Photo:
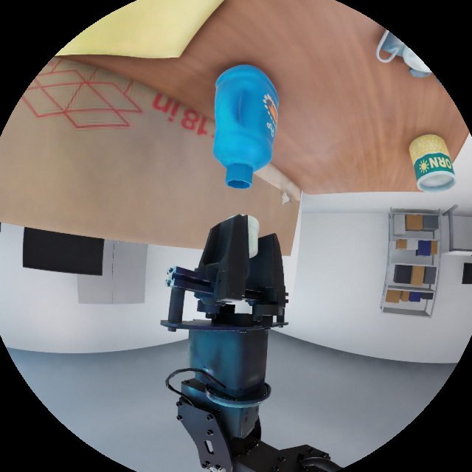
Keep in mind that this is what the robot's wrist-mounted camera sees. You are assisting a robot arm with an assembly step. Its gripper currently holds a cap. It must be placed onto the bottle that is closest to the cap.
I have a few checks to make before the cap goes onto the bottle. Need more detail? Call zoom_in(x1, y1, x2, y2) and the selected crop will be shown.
zoom_in(200, 140, 300, 240)
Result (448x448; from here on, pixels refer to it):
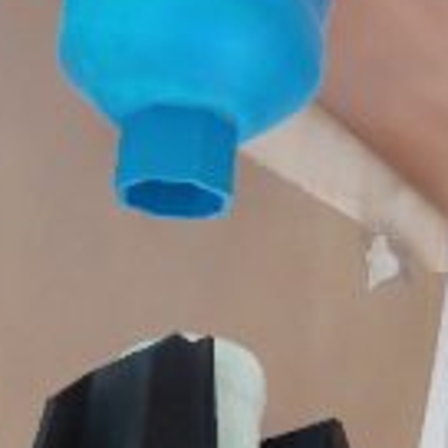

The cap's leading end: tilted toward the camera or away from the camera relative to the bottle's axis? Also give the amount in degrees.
away, 26 deg

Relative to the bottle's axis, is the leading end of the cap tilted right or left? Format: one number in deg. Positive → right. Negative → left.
-7

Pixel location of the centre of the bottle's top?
x=173, y=199

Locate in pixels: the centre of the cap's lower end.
x=184, y=378

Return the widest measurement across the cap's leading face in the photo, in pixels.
157 px

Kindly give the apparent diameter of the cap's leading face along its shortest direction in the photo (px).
87 px

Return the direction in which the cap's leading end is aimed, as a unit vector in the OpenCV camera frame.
[-0.02, -0.87, 0.49]

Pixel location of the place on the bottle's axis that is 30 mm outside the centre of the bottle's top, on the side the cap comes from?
x=152, y=378

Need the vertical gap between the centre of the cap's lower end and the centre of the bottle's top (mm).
28.9 mm

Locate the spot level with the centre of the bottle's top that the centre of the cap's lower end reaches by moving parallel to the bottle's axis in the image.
x=202, y=211
